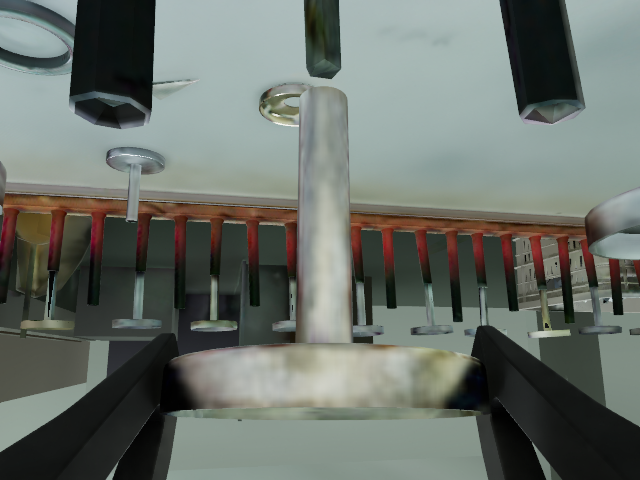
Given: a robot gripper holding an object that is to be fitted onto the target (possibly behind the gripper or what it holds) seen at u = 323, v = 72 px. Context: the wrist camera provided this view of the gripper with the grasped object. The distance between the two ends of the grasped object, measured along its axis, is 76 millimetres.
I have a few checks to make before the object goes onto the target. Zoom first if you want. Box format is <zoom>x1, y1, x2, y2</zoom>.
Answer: <zoom>220, 60, 410, 250</zoom>
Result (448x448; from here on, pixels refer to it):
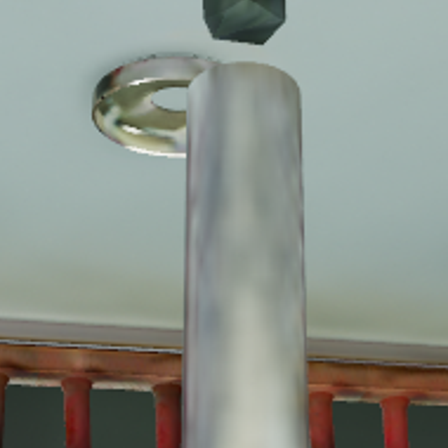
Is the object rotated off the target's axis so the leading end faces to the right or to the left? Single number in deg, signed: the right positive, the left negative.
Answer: 0
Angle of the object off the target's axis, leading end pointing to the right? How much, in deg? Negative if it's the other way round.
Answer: 0
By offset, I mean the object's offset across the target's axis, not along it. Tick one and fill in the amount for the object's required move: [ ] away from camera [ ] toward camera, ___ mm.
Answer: Toward camera, 2.1 mm
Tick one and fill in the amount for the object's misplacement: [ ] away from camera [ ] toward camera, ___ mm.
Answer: Away from camera, 2.1 mm
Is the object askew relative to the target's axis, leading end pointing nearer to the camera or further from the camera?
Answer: further
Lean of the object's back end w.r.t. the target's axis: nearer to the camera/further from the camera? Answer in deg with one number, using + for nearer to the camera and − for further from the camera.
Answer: 8
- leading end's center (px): (243, 97)
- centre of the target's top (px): (244, 28)
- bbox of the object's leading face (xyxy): [186, 61, 300, 130]
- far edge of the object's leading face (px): (244, 130)
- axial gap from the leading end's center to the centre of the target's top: 0.0070 m
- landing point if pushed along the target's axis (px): (243, 38)
